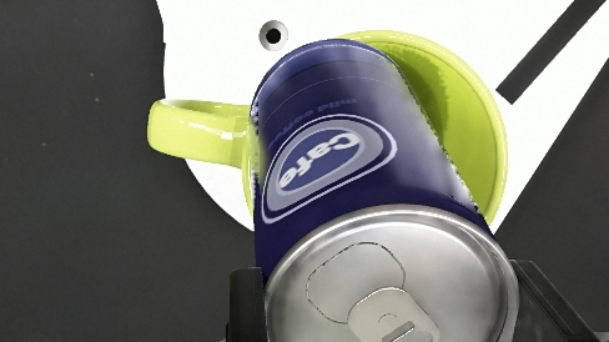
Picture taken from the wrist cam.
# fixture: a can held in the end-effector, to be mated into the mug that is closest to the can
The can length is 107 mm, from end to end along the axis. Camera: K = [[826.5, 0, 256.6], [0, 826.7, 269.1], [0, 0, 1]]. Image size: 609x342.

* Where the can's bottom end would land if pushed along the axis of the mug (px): (329, 117)
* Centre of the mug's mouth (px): (375, 168)
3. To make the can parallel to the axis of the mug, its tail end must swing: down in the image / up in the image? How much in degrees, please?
Up, 16.8°
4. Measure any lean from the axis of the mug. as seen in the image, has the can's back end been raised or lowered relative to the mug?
it's been lowered.
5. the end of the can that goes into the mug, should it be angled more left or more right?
right
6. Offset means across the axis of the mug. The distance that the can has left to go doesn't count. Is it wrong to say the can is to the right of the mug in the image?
Yes
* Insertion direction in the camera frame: [0.02, -0.26, 0.97]
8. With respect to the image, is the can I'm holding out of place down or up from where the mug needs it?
up
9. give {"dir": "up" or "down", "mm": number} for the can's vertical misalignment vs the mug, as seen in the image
{"dir": "up", "mm": 16.1}
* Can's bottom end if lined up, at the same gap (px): (379, 173)
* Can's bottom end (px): (331, 120)
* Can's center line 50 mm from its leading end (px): (352, 194)
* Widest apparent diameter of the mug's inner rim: 251 px
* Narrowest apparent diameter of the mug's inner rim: 240 px
